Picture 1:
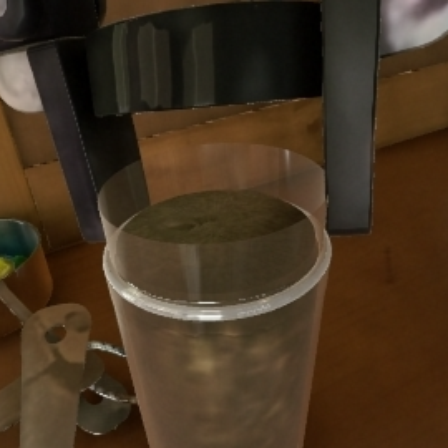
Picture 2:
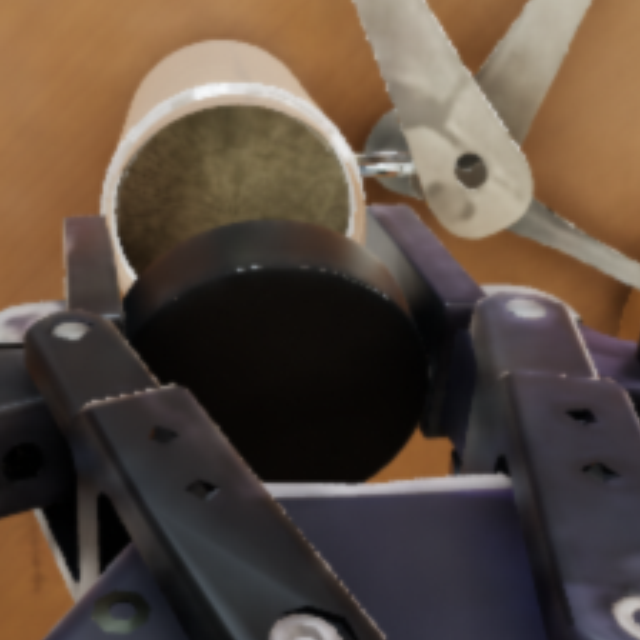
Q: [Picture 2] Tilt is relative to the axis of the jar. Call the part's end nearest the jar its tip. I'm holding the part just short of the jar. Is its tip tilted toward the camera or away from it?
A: Toward the camera.
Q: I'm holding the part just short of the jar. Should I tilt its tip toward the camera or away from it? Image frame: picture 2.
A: Away from the camera.
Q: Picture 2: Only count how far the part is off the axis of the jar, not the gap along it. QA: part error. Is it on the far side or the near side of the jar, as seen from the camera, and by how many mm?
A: Far side, 15.7 mm
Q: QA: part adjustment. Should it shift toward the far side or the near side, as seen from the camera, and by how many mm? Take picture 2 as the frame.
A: Near side, 15.7 mm
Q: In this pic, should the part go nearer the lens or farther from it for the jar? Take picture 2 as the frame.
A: Nearer
